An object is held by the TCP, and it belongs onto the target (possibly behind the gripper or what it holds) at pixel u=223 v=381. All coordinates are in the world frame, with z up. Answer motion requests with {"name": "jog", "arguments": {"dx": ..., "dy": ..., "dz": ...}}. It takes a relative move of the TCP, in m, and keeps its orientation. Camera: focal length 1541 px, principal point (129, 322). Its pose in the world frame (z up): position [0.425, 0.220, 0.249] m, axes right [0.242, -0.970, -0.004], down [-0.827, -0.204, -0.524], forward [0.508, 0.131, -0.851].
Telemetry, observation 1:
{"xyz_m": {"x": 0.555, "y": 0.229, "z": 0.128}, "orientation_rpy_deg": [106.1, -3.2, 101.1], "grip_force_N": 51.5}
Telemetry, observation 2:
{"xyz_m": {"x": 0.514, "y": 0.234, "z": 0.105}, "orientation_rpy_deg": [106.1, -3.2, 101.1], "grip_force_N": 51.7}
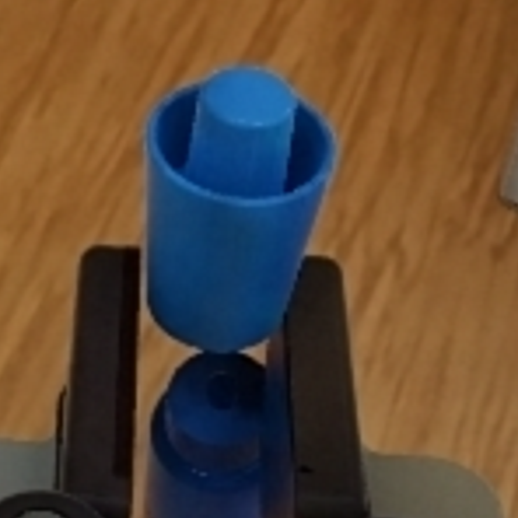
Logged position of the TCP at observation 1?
{"x": 0.555, "y": 0.229, "z": 0.128}
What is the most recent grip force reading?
51.7 N
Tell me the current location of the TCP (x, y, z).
{"x": 0.514, "y": 0.234, "z": 0.105}
